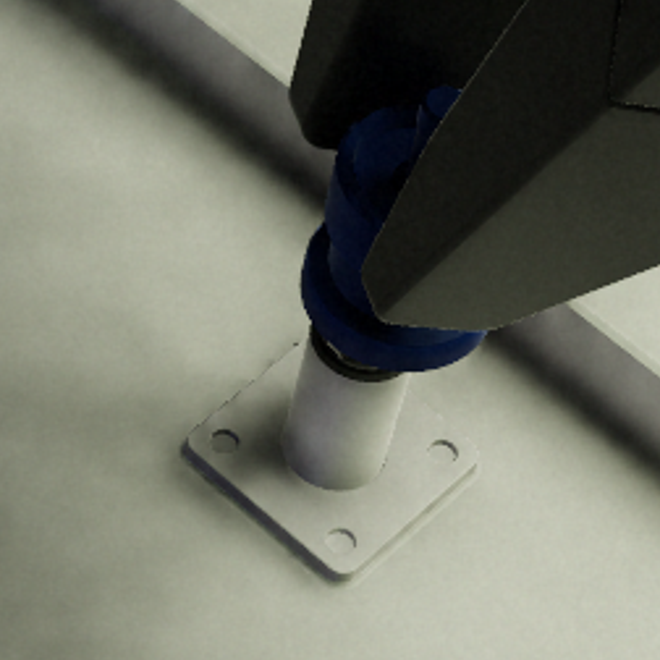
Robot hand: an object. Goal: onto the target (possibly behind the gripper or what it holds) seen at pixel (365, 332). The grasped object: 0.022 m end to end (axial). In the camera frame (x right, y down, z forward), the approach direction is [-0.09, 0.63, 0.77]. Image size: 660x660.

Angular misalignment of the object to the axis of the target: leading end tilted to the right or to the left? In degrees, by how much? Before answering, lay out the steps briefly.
Leading end at (395, 297)
20 mm back along its center line: (443, 120)
If it were straight, that would be at (446, 121)
The difference has a component of 3.1 px to the left
At about 14.69 px/mm, that's 3.1 / 14.69 = 0.2 mm
Its upper end leans asin(0.2 / 20) = 1° that way, so its leading end points to the right
Answer: right, 1 deg

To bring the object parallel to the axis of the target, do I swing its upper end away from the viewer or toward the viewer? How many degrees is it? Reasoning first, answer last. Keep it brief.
Leading end at (395, 297)
20 mm back along its center line: (443, 120)
If it were straight, that would be at (446, 121)
The difference has a component of 0.8 px away from the viewer
At about 10.84 px/mm, that's 0.8 / 10.84 = 0.1 mm
Its upper end leans asin(0.1 / 20) = 0° that way
Answer: 0 deg

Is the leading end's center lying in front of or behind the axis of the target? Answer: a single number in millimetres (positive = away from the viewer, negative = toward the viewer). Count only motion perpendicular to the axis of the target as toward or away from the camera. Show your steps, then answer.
Leading end at (395, 297), target at (365, 332)
Gap along the axis ≈ 6.1 mm
Pushed straight on, it lands at (381, 345)
Its miss has a component of 8.0 px toward the viewer
Scale that way ≈ 10.49 px/mm
Offset = 8.0 / 10.49 = 0.8 mm
Answer: -0.8

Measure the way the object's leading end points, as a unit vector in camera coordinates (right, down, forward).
[-0.08, 0.63, 0.77]

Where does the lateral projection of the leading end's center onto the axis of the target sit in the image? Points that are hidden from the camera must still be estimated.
(379, 284)

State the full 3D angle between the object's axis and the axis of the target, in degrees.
1 deg
